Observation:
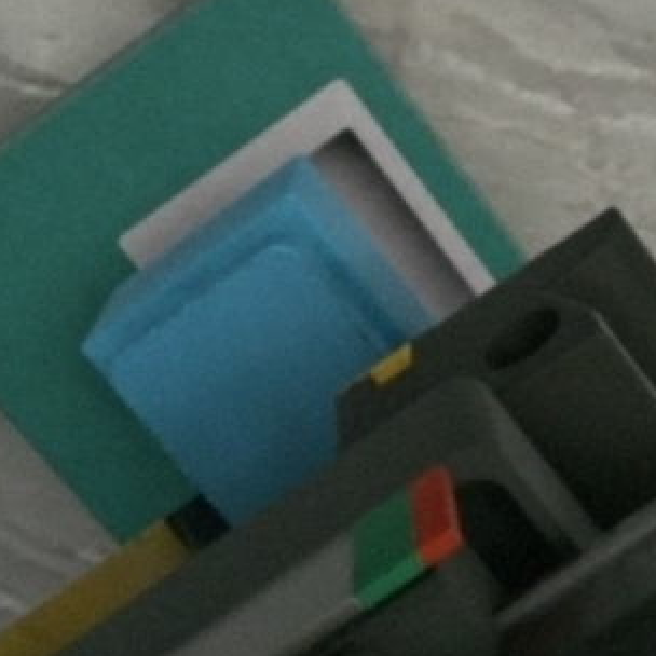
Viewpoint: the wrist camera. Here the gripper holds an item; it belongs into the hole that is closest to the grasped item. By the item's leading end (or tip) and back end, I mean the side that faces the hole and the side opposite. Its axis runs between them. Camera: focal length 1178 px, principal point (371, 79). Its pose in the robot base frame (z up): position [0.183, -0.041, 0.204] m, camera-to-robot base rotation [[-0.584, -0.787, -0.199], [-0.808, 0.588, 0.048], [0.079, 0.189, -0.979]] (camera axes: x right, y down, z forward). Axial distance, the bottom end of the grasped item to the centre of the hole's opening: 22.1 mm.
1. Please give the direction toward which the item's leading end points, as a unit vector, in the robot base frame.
[-0.05, -0.06, -1.00]
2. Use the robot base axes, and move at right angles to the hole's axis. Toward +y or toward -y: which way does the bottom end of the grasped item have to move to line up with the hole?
-y
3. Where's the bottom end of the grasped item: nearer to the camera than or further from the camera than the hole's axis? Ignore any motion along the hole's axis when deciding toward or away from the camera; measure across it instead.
nearer
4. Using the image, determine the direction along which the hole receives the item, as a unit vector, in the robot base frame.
[0.00, 0.00, -1.00]
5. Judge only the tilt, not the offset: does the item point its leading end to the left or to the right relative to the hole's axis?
right
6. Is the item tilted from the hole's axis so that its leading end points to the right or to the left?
right
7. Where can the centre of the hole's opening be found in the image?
(385, 358)
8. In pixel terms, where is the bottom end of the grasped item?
(352, 401)
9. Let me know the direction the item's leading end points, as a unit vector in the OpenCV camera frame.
[0.00, -0.18, 0.98]
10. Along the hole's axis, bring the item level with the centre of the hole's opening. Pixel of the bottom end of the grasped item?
(343, 335)
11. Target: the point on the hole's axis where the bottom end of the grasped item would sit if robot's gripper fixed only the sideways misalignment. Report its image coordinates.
(399, 426)
